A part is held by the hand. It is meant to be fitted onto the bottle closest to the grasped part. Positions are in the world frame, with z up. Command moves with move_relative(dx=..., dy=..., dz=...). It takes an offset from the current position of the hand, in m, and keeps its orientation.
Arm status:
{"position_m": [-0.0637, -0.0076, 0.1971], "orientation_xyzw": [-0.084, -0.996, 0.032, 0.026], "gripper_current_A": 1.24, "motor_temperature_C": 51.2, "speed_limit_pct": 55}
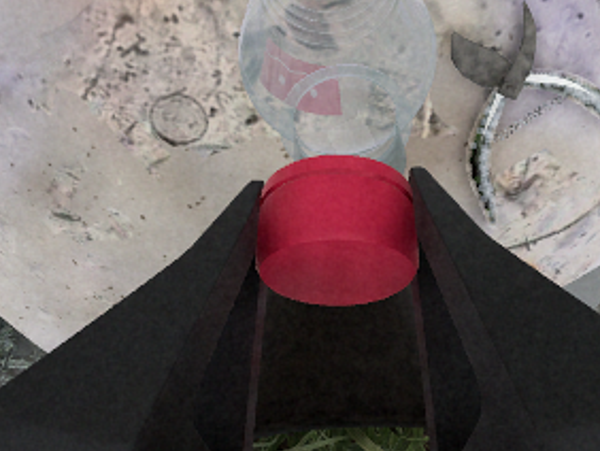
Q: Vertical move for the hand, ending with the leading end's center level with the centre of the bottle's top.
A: move_relative(dx=0.0000, dy=0.0000, dz=-0.0089)
